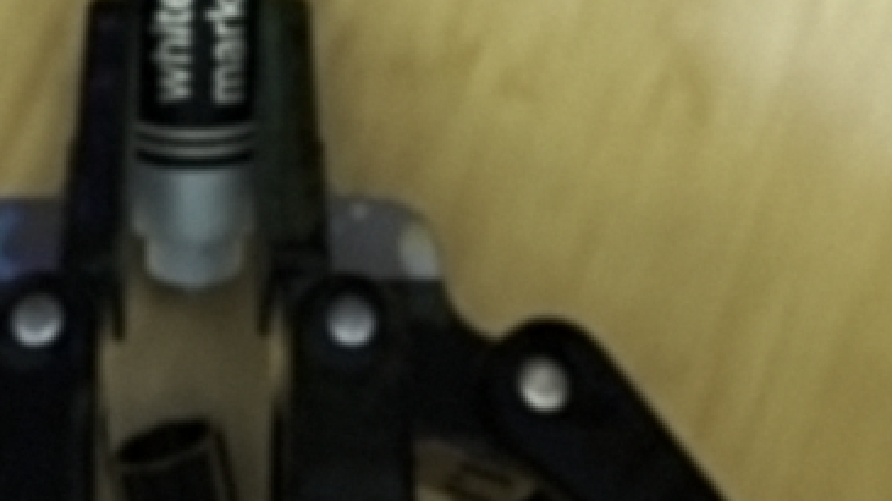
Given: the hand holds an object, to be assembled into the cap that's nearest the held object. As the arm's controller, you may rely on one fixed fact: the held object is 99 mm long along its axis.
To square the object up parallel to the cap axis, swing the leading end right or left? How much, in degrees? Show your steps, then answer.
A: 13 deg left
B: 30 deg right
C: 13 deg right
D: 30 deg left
Leading end at (193,293)
30 mm back along its center line: (195,84)
If it were straight, that would be at (142,83)
The difference has a component of 49.3 px right
At about 7.31 px/mm, that's 49.3 / 7.31 = 6.7 mm
Its tail end leans asin(6.7 / 30) = 13° that way, so its leading end points left
=> C

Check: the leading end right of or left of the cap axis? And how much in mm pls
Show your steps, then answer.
Leading end at (193,293), cap at (163,442)
Gap along the axis ≈ 18.4 mm
Pushed straight in, it lands at (225,423)
Its miss has a component of 65.1 px right
Scale that way ≈ 7.37 px/mm
Offset = 65.1 / 7.37 = 8.8 mm
=> right, 8.8 mm

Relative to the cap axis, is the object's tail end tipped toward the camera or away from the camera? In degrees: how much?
toward, 13 deg

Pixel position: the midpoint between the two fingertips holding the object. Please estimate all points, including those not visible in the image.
(197,34)

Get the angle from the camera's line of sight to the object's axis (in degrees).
64 deg

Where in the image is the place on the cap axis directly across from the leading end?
(131,311)
